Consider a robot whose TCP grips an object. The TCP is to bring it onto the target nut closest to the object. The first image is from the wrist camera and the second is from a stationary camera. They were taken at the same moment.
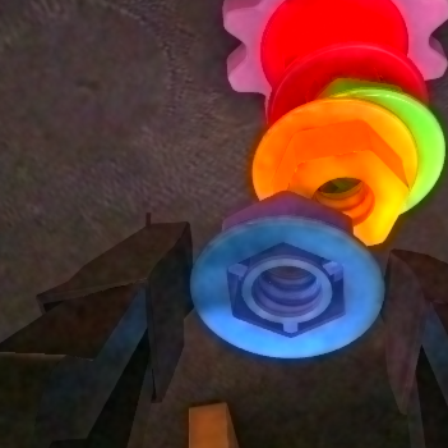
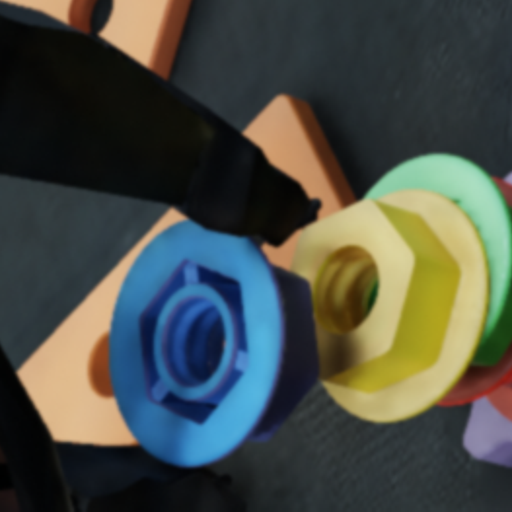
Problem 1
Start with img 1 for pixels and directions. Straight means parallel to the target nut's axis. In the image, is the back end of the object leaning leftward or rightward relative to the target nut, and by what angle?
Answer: Leftward, 7°
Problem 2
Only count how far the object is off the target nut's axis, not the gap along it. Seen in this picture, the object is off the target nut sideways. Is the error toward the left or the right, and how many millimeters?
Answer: Toward the left, 11.4 mm
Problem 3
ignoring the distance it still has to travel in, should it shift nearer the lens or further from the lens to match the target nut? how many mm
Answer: further from the lens, 1.8 mm
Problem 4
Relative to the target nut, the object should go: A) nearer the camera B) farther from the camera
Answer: B
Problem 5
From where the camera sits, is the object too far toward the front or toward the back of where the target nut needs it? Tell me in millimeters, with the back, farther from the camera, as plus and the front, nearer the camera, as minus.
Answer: -1.8 mm
